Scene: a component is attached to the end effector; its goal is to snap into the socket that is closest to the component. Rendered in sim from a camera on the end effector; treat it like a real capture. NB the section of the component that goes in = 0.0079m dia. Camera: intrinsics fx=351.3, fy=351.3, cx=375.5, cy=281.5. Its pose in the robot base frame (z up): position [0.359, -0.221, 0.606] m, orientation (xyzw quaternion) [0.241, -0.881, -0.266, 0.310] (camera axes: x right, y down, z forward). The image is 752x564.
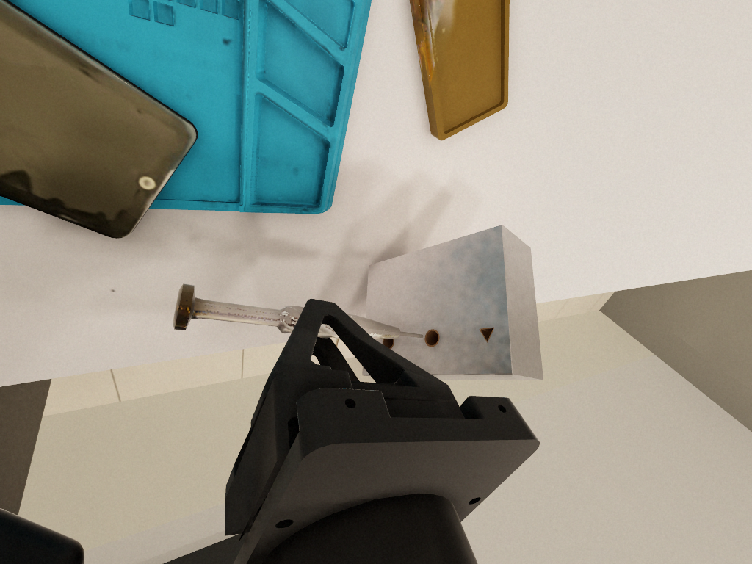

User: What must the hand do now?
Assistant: Tilt the component's rear end 6.2° toward the top of the picture and 13.8° toward the viewer, pivoting on its leading end. Shift the component 0.0036 m toward the viewer. Then slide it straight in.

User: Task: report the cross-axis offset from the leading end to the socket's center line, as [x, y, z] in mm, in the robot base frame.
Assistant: [0.0, -2.3, 2.7]

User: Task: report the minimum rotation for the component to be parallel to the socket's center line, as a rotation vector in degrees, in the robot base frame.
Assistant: [0, -8, -13]

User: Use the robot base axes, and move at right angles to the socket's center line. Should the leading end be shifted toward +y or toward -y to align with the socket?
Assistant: -y

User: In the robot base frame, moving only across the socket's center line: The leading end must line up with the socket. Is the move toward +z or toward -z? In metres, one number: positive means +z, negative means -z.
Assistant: 0.0027
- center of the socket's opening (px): (432,338)
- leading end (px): (422,336)
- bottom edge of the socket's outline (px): (430,345)
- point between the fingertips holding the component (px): (315,315)
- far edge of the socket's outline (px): (426,336)
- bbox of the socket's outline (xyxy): [426, 330, 438, 345]
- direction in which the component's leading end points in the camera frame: [0.86, 0.17, 0.49]
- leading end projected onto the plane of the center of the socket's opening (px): (427,337)
